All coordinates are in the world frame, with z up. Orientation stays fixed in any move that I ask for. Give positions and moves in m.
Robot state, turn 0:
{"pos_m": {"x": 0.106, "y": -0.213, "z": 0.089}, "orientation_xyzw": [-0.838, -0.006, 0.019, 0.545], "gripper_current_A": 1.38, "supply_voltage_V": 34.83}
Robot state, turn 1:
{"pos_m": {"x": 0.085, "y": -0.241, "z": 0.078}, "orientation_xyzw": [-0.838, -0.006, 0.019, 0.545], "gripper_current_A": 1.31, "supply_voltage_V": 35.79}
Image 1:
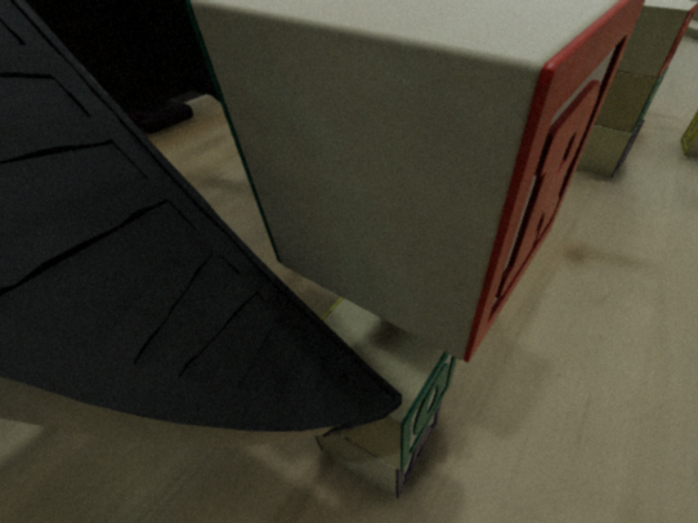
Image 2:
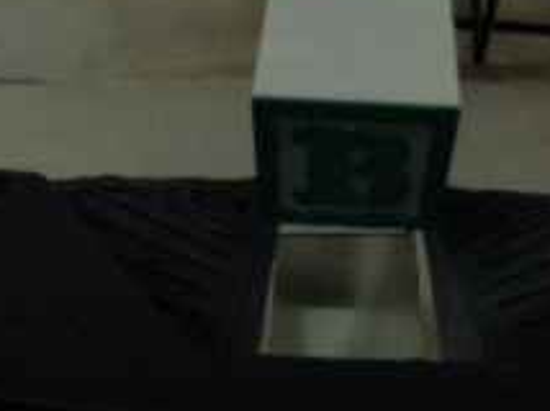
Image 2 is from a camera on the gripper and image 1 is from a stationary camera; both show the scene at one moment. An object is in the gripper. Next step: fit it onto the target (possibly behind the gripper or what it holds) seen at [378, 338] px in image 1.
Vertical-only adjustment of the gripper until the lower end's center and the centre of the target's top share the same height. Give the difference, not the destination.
{"x": 0.000, "y": 0.000, "z": -0.031}
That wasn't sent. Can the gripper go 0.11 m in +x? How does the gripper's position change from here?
{"x": 0.110, "y": 0.000, "z": 0.000}
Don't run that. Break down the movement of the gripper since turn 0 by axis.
{"x": -0.021, "y": -0.028, "z": -0.011}
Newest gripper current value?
1.31 A
